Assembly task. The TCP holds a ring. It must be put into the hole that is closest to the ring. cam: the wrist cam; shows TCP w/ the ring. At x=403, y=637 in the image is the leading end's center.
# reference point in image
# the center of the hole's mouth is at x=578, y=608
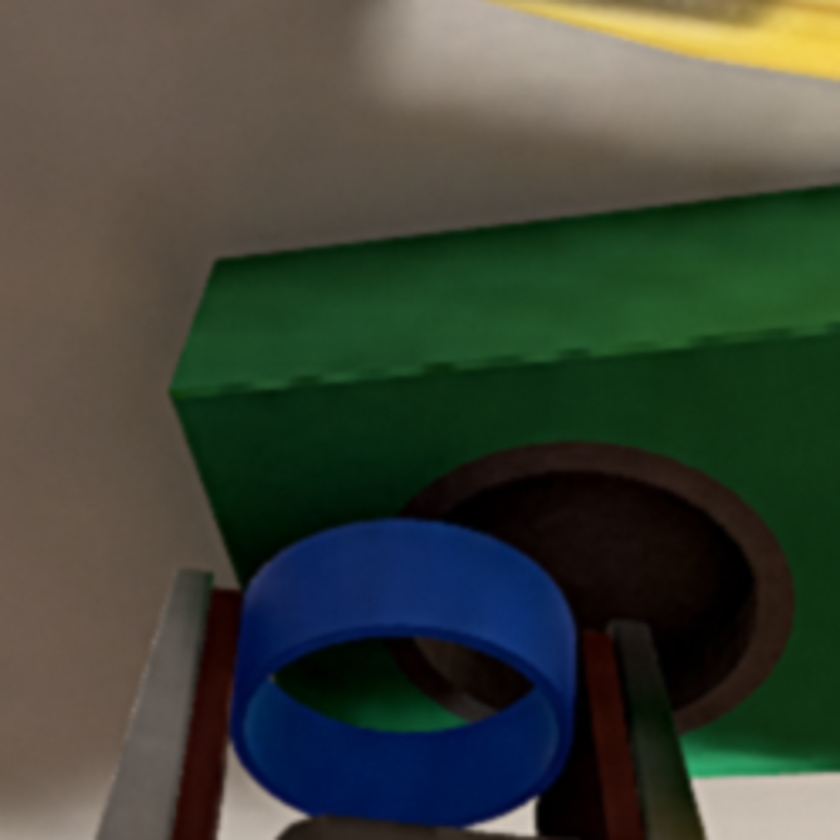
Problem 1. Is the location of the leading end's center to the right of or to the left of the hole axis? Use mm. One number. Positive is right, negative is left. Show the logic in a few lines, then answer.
Leading end at x=403, y=637, hole at x=578, y=608
Gap along the axis ≈ 8.2 mm
Pushed straight in, it lands at x=414, y=580
Its miss has a component of 166.4 px left
Scale that way ≈ 10.02 px/mm
Offset = 166.4 / 10.02 = 16.6 mm
=> -16.6
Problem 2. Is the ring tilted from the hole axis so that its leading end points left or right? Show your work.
Leading end at x=403, y=637
10 mm back along its center line: x=401, y=719
If it were straight, that would be at x=390, y=713
The difference has a component of 11.0 px right
At about 10.74 px/mm, that's 11.0 / 10.74 = 1.0 mm
Its back end leans asin(1.0 / 10) = 6° that way, so its leading end points left
=> left
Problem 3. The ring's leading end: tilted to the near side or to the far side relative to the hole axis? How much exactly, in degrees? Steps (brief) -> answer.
If it were straight, the ring would be seen about 45° from end-on
It's seen about 49° from end-on
Its back end leans 49 - 45 = 4° to the far side, so its leading end points to the near side
=> near side, 4°
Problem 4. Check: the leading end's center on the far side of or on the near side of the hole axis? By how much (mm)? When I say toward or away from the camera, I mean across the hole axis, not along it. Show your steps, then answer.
Leading end at x=403, y=637, hole at x=578, y=608
Gap along the axis ≈ 8.2 mm
Pushed straight in, it lands at x=414, y=580
Its miss has a component of 7.9 px to the near side
Scale that way ≈ 7.28 px/mm
Offset = 7.9 / 7.28 = 1.1 mm
=> near side, 1.1 mm
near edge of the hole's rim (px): x=602, y=472
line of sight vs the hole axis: 44°
